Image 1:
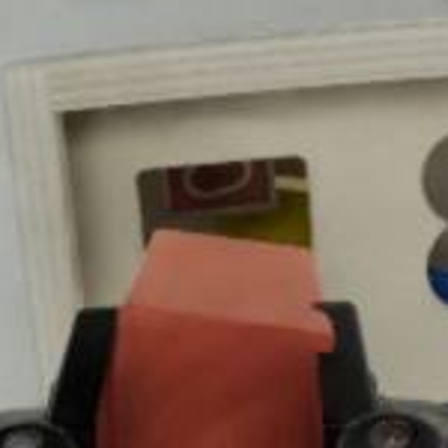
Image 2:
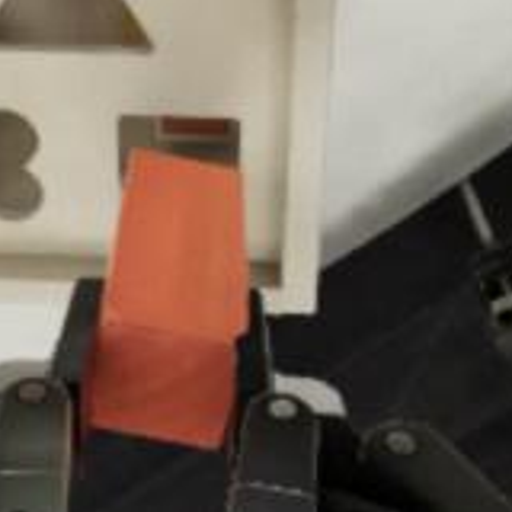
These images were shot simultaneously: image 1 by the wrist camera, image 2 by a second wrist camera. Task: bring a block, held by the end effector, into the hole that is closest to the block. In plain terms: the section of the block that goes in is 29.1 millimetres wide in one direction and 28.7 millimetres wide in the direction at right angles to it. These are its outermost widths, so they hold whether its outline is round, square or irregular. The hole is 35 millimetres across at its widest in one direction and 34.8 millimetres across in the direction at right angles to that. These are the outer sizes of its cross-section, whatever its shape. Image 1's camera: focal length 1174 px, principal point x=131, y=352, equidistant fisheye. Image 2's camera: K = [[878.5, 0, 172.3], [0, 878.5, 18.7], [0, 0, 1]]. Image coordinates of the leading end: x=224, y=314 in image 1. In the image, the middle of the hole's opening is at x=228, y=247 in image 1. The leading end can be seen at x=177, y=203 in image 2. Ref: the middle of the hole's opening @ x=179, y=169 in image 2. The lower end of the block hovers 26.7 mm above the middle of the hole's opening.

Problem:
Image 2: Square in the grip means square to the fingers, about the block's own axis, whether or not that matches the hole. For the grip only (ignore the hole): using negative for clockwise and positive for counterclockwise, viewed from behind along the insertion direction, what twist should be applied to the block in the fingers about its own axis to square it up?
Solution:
10°
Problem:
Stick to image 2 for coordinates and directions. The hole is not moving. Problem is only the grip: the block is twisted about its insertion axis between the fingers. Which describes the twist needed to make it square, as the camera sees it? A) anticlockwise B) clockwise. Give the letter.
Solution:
A
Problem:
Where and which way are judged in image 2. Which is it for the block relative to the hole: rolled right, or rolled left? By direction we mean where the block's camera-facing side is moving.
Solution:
Right
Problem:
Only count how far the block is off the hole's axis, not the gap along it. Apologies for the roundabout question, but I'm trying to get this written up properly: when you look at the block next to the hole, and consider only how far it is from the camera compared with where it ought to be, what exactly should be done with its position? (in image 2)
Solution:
Move it farther from the camera
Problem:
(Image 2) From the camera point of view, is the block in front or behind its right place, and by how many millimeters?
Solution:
In front, 7.6 mm
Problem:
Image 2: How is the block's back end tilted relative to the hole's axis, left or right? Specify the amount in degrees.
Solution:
2 degrees right
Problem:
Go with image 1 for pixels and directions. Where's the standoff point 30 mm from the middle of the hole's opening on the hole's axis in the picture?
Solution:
x=228, y=277
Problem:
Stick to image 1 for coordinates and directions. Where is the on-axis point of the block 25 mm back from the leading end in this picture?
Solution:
x=220, y=351
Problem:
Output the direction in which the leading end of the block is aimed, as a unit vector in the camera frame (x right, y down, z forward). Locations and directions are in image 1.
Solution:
[0.10, -0.27, 0.96]
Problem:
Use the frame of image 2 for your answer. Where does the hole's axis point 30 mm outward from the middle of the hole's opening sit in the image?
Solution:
x=171, y=235
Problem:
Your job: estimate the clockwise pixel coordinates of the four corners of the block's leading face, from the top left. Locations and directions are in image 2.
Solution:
x=132, y=146, x=244, y=168, x=219, y=257, x=113, y=237
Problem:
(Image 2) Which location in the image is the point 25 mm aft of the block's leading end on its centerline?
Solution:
x=172, y=268
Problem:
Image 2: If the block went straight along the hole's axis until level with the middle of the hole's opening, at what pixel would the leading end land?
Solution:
x=183, y=147
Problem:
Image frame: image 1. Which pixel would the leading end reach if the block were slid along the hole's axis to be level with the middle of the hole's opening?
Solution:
x=224, y=283
